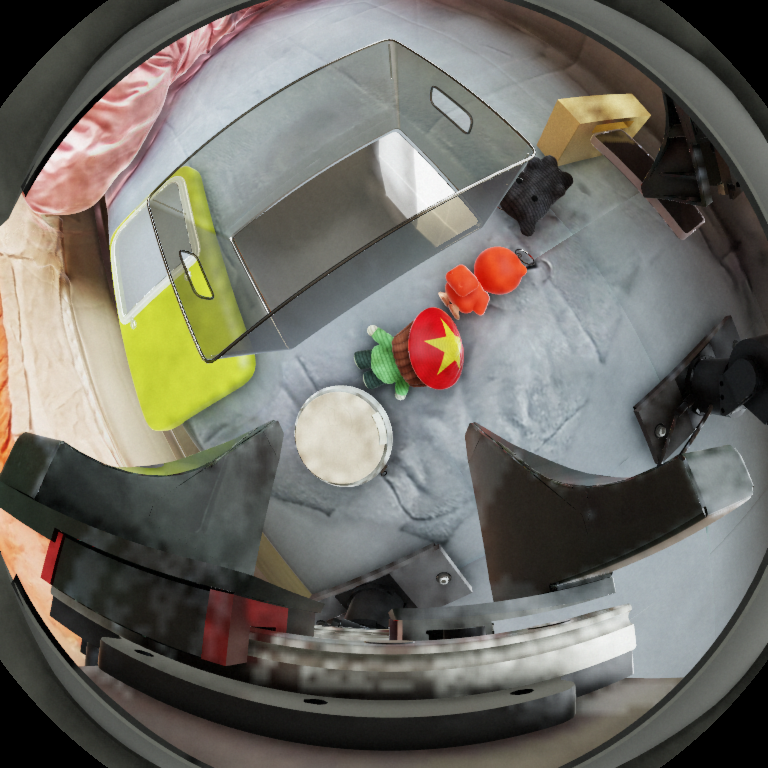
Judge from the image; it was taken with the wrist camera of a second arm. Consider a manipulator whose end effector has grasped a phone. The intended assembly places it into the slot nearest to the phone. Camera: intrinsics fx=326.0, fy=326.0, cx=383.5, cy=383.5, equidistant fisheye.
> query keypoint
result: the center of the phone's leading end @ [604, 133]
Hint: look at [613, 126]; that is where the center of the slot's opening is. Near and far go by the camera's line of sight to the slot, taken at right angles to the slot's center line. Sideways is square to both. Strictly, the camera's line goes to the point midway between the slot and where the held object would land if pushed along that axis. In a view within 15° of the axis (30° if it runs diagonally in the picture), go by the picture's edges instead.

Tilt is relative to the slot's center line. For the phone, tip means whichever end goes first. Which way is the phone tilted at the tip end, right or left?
Left
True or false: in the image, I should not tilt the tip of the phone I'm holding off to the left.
True
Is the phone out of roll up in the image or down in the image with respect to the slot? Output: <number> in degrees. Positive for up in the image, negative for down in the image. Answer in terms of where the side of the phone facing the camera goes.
6
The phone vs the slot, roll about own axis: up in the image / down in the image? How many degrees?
up, 6 degrees
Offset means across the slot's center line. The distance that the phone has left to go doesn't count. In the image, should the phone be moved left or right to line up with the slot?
Right
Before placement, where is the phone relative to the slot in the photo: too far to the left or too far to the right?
It's too far to the left.
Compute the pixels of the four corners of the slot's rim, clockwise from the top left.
[596, 125], [634, 120], [629, 127], [591, 133]
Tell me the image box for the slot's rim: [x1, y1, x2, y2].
[591, 120, 634, 133]
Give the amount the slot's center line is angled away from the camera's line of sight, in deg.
69 degrees
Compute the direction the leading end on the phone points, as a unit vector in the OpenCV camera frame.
[-0.52, -0.84, 0.19]
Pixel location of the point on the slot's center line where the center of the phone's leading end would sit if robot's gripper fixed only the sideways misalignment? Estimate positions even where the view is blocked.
[616, 129]
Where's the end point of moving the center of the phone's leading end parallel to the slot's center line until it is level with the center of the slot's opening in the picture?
[602, 130]
